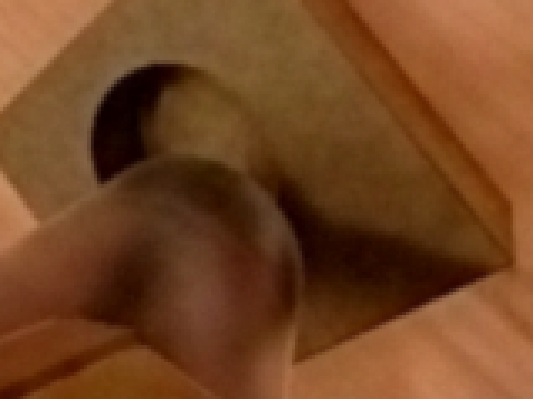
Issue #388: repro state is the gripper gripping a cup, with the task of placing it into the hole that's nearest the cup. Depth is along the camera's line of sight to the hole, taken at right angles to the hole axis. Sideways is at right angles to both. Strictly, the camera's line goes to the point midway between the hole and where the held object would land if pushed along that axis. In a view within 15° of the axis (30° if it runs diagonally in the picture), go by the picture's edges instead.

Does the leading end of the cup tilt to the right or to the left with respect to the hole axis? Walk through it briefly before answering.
Leading end at (197, 251)
20 mm back along its center line: (164, 302)
If it were straight, that would be at (156, 300)
The difference has a component of 6.7 px to the right
At about 5.25 px/mm, that's 6.7 / 5.25 = 1.3 mm
Its back end leans asin(1.3 / 20) = 4° that way, so its leading end points to the left
Final answer: Left
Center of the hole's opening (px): (178, 164)
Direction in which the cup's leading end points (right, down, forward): [0.35, -0.23, 0.91]
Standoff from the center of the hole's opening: 27.1 mm
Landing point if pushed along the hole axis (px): (238, 200)
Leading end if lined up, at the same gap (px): (128, 207)
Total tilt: 5°
